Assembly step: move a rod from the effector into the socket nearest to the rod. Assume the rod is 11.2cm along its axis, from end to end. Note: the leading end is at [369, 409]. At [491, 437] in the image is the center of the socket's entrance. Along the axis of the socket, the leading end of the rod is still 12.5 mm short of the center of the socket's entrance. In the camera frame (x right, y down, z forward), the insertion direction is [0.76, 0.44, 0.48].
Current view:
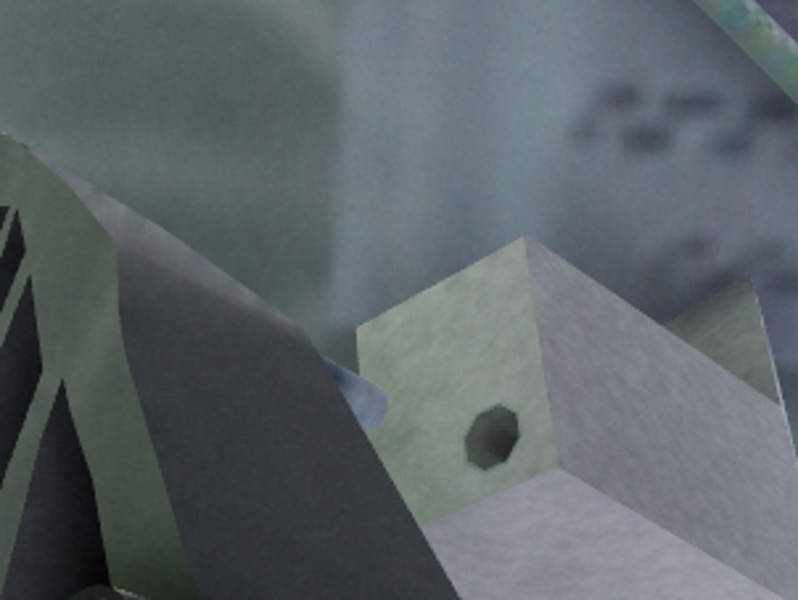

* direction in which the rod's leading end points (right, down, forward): [0.80, 0.42, 0.43]
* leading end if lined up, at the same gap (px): [400, 384]
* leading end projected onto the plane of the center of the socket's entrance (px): [461, 460]
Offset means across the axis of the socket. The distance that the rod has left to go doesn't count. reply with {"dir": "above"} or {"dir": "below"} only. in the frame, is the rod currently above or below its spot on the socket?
{"dir": "below"}
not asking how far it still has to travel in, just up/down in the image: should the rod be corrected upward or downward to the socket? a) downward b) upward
b
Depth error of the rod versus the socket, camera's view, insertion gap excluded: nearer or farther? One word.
farther
